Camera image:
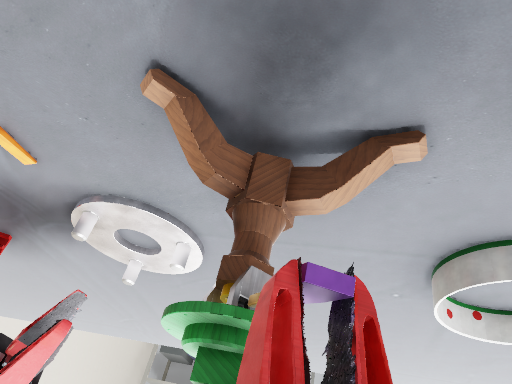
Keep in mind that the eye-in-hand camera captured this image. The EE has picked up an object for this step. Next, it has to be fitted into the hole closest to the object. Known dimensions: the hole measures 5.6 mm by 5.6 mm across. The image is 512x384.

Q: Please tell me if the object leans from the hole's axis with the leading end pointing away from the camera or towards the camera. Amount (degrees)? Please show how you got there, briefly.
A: Leading end at (251, 301)
50 mm back along its center line: (296, 289)
If it were straight, that would be at (332, 277)
The difference has a component of 31.7 px towards the camera
At about 1.93 px/mm, that's 31.7 / 1.93 = 16.4 mm
Its back end leans asin(16.4 / 50) = 19° that way, so its leading end points away from the camera
=> Away, 19 degrees
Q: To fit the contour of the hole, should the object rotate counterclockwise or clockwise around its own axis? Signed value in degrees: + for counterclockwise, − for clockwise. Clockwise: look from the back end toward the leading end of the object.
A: -4
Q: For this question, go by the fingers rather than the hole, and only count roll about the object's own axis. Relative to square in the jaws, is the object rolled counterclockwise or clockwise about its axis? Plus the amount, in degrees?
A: Clockwise, 1 degree
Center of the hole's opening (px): (243, 303)
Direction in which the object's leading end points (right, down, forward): [-0.32, 0.34, 0.88]
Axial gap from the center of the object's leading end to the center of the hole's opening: 5.4 mm
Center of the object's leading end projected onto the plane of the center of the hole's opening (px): (244, 303)
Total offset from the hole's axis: 0.4 mm
